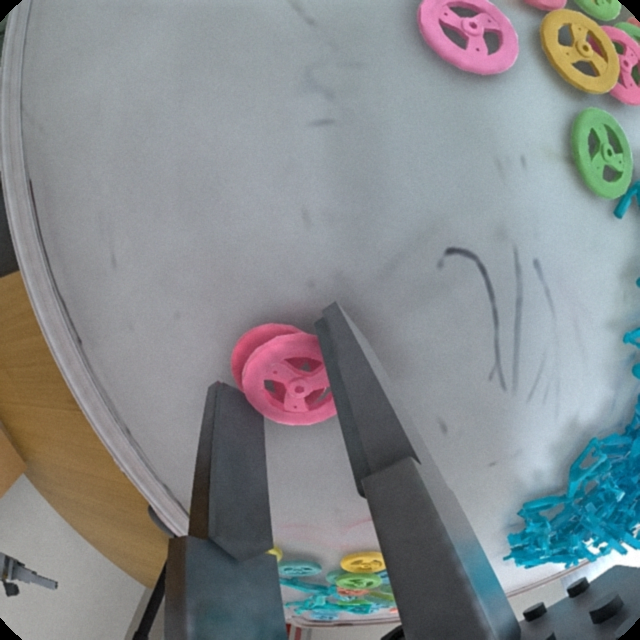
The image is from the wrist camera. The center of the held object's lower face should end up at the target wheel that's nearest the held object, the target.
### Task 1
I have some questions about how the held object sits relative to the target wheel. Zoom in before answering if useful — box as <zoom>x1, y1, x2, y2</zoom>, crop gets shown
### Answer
<zoom>180, 220, 410, 450</zoom>
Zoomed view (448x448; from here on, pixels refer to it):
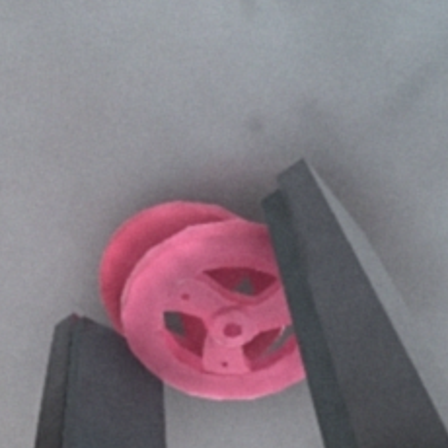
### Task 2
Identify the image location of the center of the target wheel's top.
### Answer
(189, 302)
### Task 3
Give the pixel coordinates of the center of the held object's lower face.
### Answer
(231, 307)
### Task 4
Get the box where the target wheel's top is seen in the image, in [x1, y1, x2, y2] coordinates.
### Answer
[97, 214, 286, 376]
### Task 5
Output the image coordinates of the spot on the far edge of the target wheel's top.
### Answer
(169, 372)
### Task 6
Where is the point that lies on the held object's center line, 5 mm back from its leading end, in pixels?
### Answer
(232, 330)
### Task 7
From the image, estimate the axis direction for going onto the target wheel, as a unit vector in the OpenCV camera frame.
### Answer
[0.08, -0.37, 0.93]
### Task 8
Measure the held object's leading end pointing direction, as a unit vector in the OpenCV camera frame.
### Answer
[-0.08, -0.47, 0.88]
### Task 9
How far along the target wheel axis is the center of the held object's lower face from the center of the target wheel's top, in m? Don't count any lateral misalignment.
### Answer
0.005 m
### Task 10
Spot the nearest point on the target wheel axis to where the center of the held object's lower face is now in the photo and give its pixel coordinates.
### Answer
(183, 320)
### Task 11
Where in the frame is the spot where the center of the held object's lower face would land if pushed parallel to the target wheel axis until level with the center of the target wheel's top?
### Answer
(236, 289)
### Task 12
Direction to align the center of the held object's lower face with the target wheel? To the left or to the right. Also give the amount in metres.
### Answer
0.006 m left
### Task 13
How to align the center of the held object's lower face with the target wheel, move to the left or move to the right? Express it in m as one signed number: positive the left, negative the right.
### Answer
0.006
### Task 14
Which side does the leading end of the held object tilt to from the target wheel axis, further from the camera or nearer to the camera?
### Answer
Nearer
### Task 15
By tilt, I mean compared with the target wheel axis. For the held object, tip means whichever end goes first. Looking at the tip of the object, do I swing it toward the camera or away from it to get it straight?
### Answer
Away
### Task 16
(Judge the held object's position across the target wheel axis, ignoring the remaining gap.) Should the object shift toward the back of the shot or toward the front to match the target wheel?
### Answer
Toward the back
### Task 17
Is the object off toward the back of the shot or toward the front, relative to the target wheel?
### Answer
Toward the front
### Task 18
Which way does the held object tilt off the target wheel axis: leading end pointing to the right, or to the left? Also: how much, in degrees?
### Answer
10.9° left
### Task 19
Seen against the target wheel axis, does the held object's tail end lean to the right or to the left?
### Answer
Right
